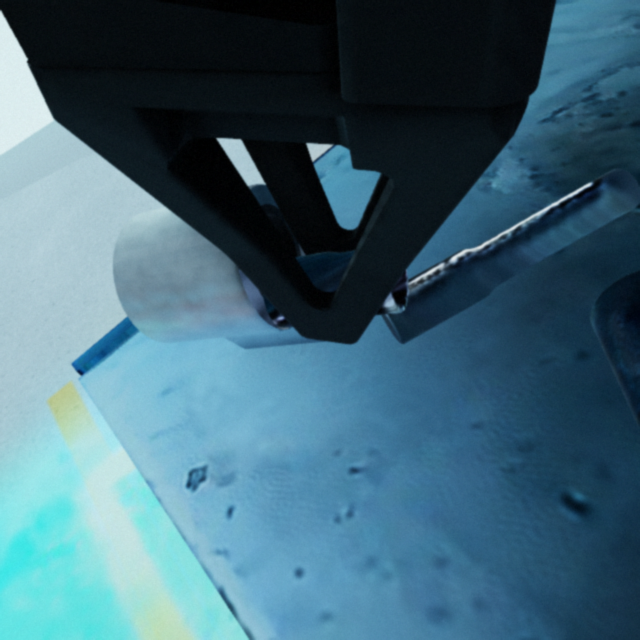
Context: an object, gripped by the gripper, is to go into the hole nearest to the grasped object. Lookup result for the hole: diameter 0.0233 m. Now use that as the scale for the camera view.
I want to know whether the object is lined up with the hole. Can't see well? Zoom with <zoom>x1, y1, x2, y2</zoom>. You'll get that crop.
<zoom>120, 170, 400, 450</zoom>
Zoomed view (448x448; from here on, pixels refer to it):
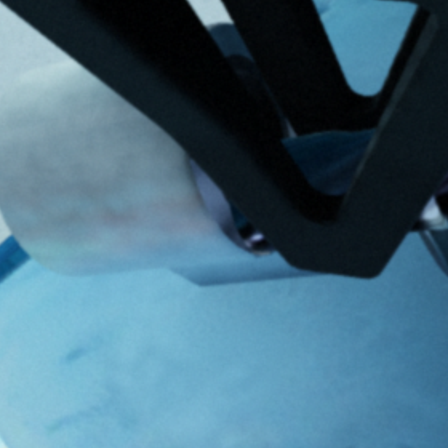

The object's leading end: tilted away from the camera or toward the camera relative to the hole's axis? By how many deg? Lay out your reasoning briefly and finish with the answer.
If it were straight, the object would be seen about 60° from end-on
It's seen about 59° from end-on
Its back end leans 60 - 59 = 1° toward the camera, so its leading end points away from the camera
=> Away, 1°

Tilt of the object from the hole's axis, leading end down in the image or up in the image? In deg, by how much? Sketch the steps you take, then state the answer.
Leading end at (257, 198)
10 mm back along its center line: (310, 191)
If it were straight, that would be at (311, 191)
The difference has a component of 0.4 px down in the image
At about 6.25 px/mm, that's 0.4 / 6.25 = 0.1 mm
Its back end leans asin(0.1 / 10) = 1° that way, so its leading end points up in the image
=> Up, 1°

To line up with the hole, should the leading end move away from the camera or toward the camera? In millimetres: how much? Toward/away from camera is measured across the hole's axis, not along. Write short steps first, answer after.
Leading end at (257, 198), hole at (251, 140)
Gap along the axis ≈ 0.4 mm
Pushed straight in, it lands at (255, 199)
Its miss has a component of 6.1 px toward the camera
Scale that way ≈ 2.98 px/mm
Offset = 6.1 / 2.98 = 2.0 mm
=> Away, 2.0 mm

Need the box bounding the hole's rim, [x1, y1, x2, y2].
[212, 69, 285, 209]

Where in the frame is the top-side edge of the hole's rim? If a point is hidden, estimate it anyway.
(239, 69)

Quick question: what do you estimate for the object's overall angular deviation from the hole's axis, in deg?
1°
